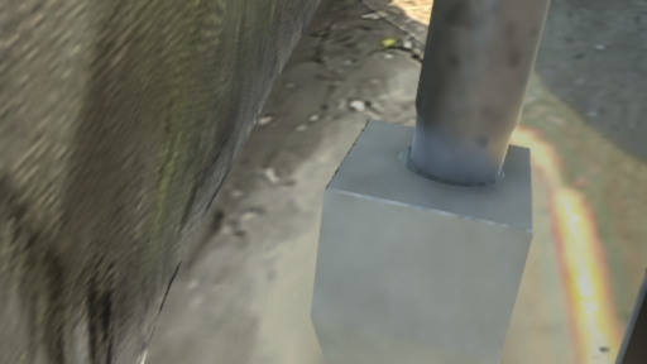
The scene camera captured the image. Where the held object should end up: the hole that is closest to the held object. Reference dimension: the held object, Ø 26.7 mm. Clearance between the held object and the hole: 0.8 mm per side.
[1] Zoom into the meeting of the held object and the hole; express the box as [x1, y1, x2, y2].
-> [337, 0, 647, 310]
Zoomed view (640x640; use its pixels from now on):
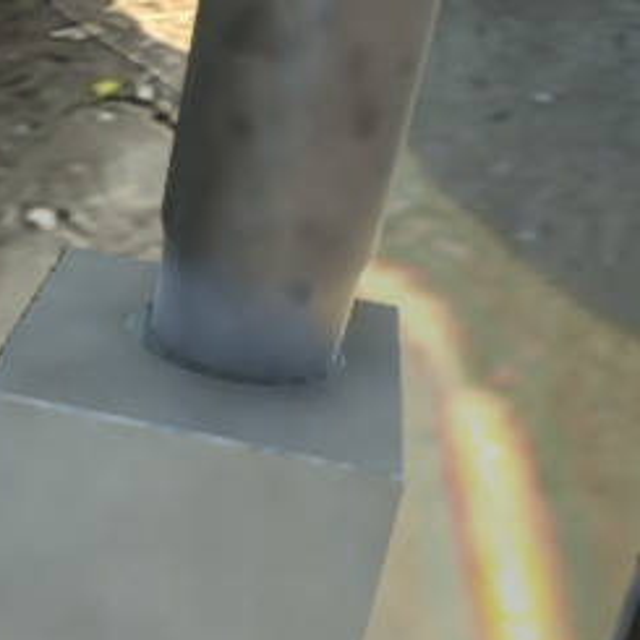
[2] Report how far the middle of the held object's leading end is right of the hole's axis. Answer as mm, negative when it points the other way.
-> 1.0
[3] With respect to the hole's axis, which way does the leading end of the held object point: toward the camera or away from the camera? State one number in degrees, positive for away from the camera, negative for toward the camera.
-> 1.1
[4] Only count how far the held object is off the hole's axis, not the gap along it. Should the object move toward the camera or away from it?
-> away
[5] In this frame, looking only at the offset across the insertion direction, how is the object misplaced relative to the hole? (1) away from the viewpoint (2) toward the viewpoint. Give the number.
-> 2
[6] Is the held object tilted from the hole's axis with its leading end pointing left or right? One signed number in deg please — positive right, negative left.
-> -0.9
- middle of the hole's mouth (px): [235, 337]
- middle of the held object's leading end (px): [244, 335]
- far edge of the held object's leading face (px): [250, 301]
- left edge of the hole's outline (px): [128, 318]
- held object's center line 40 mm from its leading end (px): [311, 27]
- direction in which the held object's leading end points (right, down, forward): [-0.11, 0.89, 0.45]
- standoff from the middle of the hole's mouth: 1.3 mm
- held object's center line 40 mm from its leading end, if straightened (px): [305, 25]
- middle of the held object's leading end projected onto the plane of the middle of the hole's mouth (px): [242, 344]
